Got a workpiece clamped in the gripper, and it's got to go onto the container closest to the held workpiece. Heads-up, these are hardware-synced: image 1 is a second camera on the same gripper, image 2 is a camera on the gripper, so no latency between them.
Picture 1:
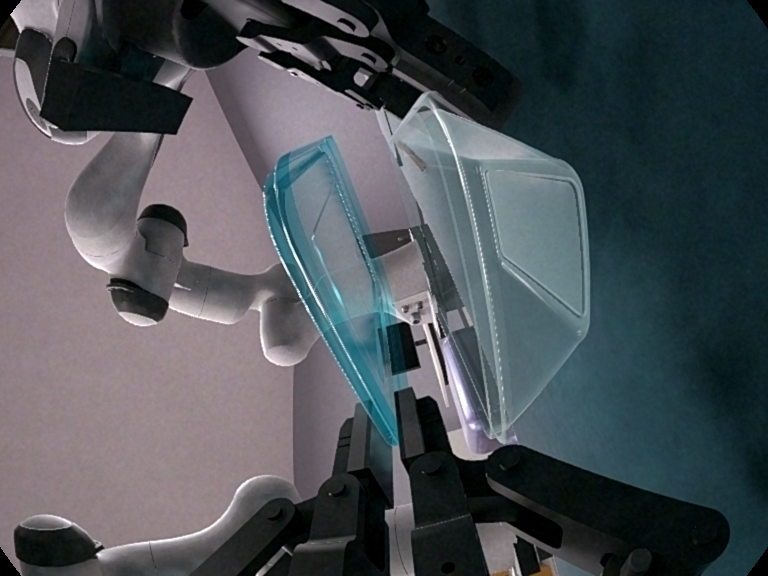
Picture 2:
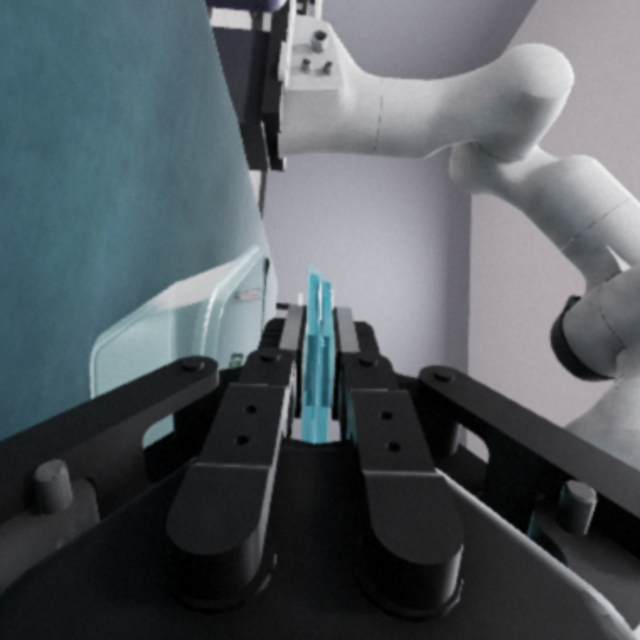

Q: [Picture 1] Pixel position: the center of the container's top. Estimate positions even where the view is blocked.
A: x=429, y=253

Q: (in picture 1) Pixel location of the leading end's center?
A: x=367, y=264

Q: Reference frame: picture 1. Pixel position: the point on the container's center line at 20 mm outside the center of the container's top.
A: x=386, y=266

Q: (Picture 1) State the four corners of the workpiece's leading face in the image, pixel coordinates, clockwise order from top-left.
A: x=267, y=160, x=333, y=133, x=392, y=290, x=425, y=475

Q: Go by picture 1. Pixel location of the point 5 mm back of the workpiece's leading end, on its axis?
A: x=357, y=268

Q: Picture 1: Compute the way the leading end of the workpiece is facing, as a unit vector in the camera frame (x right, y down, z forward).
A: [0.95, -0.31, -0.10]

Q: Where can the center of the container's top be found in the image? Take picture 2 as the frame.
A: x=243, y=381

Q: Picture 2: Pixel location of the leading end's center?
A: x=303, y=384

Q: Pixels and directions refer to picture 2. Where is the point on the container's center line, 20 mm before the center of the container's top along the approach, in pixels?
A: x=286, y=384

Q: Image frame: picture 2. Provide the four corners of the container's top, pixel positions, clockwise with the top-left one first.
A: x=266, y=246, x=257, y=415, x=204, y=613, x=215, y=308

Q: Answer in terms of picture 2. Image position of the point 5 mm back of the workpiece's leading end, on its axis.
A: x=313, y=385

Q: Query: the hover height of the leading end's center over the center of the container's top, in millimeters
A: 28

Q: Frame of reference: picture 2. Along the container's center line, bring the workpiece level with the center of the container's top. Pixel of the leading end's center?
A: x=245, y=380

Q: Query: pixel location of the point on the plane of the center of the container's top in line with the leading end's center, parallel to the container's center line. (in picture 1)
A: x=426, y=247

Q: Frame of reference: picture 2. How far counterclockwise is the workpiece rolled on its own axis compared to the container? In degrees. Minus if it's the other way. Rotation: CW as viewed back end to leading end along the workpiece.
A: -7.9

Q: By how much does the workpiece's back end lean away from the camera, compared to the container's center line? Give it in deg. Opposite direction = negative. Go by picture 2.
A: -0.1

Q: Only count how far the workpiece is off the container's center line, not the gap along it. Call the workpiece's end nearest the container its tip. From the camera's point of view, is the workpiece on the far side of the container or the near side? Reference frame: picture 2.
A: The far side

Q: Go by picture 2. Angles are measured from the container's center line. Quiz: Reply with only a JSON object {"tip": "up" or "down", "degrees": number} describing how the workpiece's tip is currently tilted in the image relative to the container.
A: {"tip": "down", "degrees": 2.4}

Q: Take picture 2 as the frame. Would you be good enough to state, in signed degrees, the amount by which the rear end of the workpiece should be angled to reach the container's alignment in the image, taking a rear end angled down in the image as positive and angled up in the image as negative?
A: +2.4°

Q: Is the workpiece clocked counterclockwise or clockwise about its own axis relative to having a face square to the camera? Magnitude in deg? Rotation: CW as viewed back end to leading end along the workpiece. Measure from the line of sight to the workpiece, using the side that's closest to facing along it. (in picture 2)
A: 17.1° counterclockwise

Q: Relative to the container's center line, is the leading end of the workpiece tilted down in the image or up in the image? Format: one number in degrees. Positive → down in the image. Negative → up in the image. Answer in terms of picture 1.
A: -1.8

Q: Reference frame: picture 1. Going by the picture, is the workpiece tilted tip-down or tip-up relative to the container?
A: tip-up
